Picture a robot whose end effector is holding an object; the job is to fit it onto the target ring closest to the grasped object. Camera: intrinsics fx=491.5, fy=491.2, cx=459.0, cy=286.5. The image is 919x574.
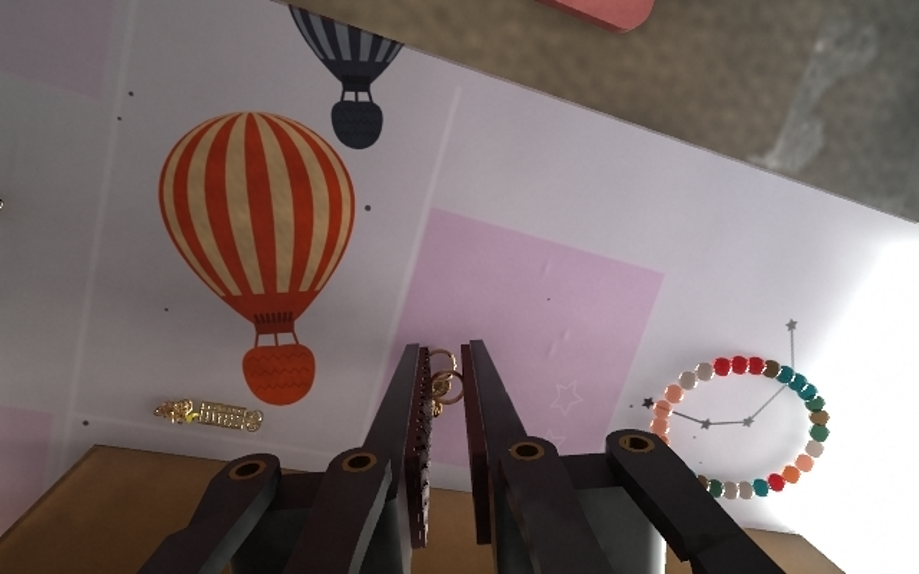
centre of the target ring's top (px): (440, 367)
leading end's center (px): (446, 385)
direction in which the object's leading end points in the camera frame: [-0.03, -0.28, 0.96]
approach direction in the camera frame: [-0.18, -0.23, 0.96]
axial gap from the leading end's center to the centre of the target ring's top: 15.9 mm
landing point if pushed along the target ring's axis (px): (439, 367)
